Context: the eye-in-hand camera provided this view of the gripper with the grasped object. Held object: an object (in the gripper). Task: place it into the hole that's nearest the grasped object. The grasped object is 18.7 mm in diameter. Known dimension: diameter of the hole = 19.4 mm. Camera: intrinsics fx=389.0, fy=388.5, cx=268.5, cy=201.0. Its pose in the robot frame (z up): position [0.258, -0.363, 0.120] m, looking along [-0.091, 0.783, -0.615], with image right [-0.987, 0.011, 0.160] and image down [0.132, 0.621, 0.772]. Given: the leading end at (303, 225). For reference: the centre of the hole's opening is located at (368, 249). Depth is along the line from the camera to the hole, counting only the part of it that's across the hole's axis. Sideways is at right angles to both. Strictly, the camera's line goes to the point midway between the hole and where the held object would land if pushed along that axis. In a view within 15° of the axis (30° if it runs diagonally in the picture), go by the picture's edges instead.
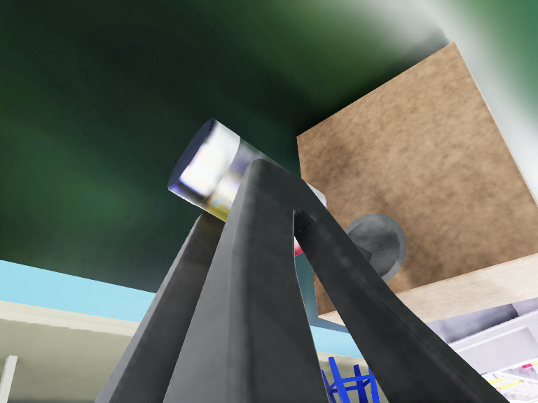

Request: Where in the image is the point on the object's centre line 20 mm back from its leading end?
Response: (239, 184)

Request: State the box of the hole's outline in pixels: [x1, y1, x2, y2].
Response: [341, 220, 398, 281]

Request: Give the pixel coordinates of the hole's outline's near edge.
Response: (394, 264)

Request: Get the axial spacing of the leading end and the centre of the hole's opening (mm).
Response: 30.8

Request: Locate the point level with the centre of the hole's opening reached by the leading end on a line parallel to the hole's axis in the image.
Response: (363, 259)

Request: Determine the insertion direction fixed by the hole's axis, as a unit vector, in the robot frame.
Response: [-0.66, 0.75, 0.00]

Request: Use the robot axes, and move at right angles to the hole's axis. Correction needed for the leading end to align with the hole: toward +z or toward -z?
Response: -z

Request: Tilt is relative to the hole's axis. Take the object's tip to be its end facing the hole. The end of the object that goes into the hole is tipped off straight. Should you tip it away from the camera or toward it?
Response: away

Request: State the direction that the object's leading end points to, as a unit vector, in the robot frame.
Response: [-0.74, 0.61, 0.28]

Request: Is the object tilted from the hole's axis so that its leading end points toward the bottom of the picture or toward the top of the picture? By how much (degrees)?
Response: 2.0° down
